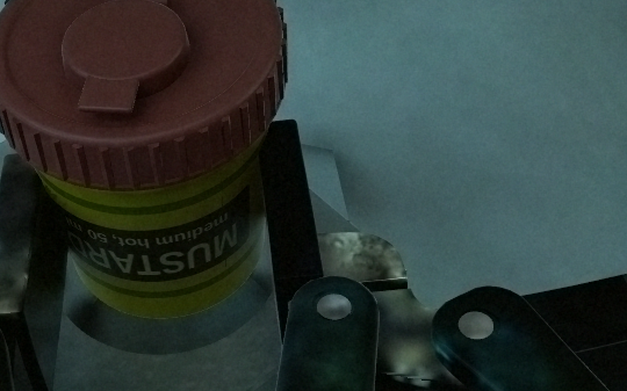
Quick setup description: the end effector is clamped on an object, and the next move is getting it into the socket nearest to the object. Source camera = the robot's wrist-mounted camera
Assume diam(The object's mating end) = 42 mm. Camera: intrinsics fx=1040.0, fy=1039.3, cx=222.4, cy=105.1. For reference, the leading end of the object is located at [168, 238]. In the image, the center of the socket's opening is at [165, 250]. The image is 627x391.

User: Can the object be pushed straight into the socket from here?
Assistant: Yes. It's lined up and straight, so guide it straight in.
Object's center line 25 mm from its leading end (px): [154, 154]
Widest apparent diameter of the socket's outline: 235 px
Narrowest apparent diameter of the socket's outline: 190 px
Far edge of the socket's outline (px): [151, 163]
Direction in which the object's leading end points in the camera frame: [0.07, 0.69, 0.72]
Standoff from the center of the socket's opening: 2.7 mm
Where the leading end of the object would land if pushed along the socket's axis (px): [170, 246]
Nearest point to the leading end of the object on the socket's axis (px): [164, 242]
